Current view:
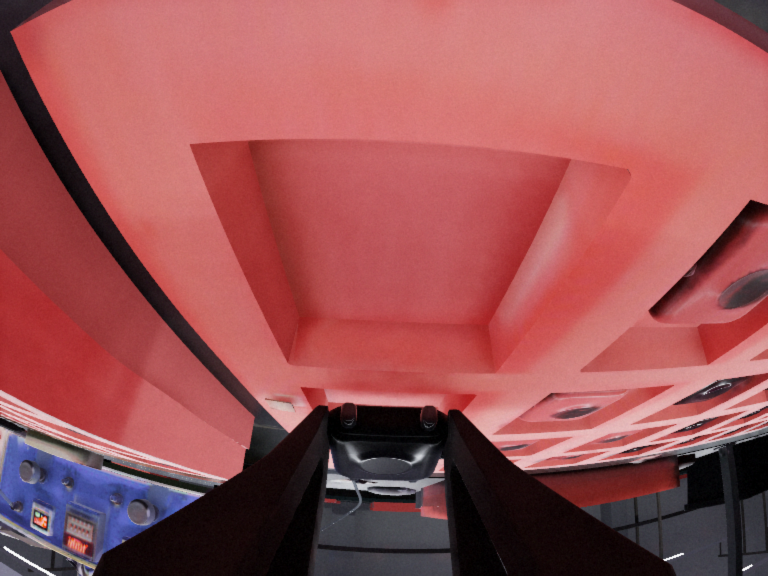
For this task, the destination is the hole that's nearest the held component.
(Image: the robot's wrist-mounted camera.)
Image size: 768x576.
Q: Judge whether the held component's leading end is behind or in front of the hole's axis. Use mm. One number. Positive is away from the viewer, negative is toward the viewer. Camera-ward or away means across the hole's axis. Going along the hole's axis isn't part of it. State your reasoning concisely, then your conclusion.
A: Leading end at [386, 436], hole at [385, 417]
Gap along the axis ≈ 7.8 mm
Pushed straight in, it lands at [387, 412]
Its miss has a component of 4.5 px toward the viewer
Scale that way ≈ 0.71 px/mm
Offset = 4.5 / 0.71 = 6.3 mm
So: -6.3
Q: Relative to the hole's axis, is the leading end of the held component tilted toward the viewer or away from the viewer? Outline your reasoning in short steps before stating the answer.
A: If it were straight, the held component would be seen about 79° from end-on
It's seen about 65° from end-on
Its rear end leans 79 - 65 = 14° toward the viewer, so its leading end points away from the viewer
So: Away
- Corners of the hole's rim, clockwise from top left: [299, 384], [478, 392], [440, 435], [323, 430]
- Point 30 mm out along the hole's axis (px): [381, 505]
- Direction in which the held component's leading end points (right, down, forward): [0.03, -0.68, 0.73]
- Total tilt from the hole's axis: 15 deg
